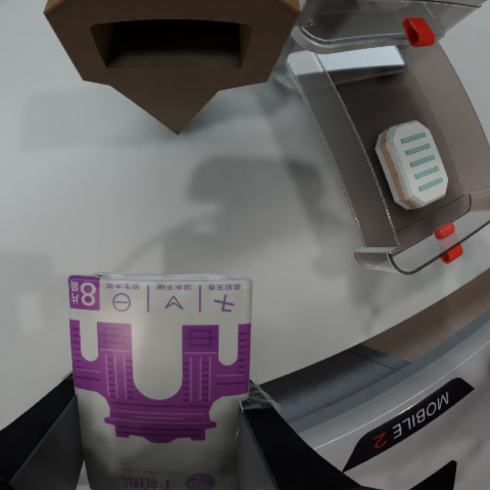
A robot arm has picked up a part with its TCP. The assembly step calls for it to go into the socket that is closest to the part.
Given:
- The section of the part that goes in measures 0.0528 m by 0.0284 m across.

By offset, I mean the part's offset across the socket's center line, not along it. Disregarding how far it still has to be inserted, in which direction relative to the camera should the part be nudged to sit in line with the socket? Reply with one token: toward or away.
toward
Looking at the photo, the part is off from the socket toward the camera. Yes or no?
No
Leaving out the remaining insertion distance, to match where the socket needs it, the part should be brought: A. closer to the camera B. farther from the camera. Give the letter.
A
